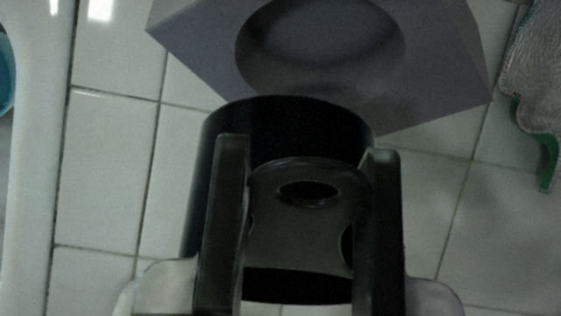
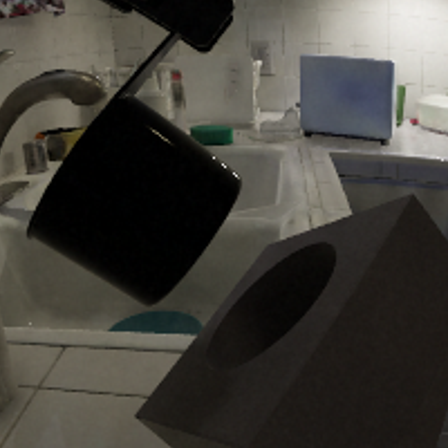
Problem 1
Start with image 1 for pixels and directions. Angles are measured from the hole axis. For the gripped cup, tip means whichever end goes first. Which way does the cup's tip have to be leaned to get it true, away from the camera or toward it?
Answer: Away

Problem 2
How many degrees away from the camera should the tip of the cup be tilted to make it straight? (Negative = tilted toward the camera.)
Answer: 8.8°

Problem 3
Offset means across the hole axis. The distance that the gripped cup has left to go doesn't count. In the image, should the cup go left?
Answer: No

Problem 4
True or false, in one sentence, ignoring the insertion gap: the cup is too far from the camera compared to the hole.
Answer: True, it is too far from the camera.

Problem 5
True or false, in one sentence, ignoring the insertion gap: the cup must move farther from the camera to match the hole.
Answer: False, it must not move farther from the camera.

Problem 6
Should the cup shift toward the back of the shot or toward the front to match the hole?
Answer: Toward the front
